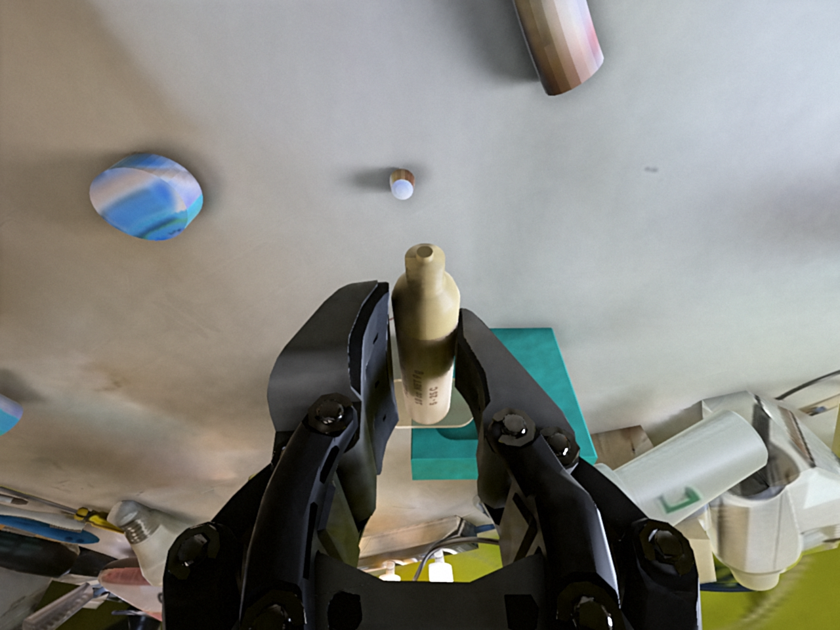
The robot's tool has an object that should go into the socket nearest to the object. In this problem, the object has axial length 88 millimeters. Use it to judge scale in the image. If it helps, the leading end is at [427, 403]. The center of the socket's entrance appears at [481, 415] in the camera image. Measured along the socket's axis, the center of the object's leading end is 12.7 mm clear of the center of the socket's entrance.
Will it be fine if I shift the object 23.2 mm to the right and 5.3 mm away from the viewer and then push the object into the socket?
No. Swing the object's rear end 12 deg away from the viewer, pivoting on its leading end. Then make that move, and guide it straight in.

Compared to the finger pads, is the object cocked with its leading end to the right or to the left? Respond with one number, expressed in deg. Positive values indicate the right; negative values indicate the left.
0
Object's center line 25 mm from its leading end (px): [426, 375]
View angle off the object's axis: 23 deg
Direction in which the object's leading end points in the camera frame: [0.02, 0.58, 0.81]
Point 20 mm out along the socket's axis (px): [485, 387]
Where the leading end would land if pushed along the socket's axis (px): [427, 420]
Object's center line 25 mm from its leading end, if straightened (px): [426, 363]
